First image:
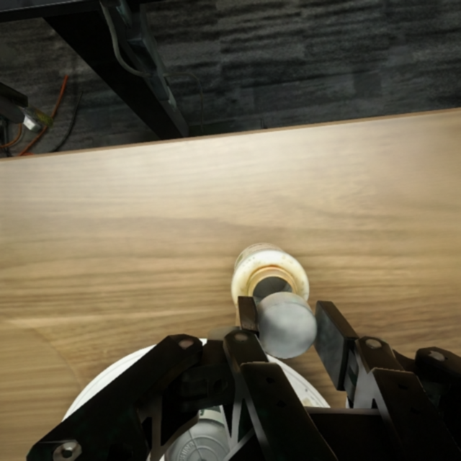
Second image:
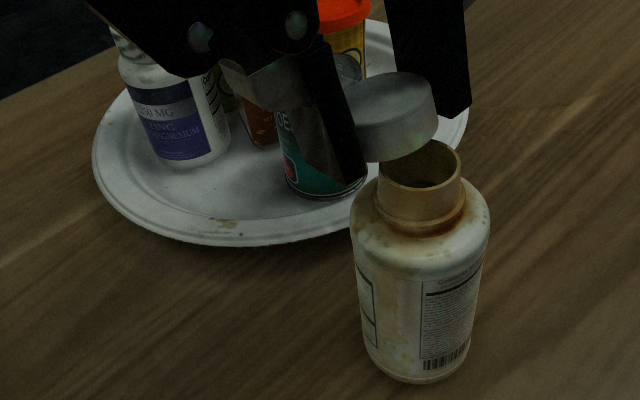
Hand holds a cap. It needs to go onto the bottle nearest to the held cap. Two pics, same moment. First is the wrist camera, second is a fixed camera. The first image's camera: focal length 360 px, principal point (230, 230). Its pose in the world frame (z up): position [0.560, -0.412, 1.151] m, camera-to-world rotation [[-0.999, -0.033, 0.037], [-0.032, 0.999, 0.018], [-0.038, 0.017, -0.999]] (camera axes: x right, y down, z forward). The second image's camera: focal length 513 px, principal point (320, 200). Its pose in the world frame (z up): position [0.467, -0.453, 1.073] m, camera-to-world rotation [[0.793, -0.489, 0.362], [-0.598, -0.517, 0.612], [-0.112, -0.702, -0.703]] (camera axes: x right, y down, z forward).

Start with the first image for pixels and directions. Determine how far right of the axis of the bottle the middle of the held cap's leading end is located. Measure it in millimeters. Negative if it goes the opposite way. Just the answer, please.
3.4
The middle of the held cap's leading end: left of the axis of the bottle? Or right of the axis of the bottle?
Right
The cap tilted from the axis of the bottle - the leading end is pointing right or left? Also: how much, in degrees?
5° left
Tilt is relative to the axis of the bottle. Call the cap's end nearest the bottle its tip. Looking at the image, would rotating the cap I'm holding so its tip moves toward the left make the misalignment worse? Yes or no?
Yes
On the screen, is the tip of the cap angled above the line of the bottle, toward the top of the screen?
Yes
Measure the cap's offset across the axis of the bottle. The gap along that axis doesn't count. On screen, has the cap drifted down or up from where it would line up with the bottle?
Down
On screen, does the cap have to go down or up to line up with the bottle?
Up
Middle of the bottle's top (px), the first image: (273, 297)
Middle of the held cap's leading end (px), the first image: (282, 319)
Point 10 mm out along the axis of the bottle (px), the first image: (275, 301)
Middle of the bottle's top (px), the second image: (419, 162)
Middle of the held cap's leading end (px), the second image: (387, 132)
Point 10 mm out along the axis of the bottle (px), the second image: (420, 133)
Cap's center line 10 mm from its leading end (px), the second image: (379, 101)
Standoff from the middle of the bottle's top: 7.5 mm
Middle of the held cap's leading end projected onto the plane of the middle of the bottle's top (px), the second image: (387, 153)
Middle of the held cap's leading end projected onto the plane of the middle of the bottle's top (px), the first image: (280, 315)
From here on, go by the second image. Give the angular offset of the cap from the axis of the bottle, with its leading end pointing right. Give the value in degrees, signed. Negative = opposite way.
11
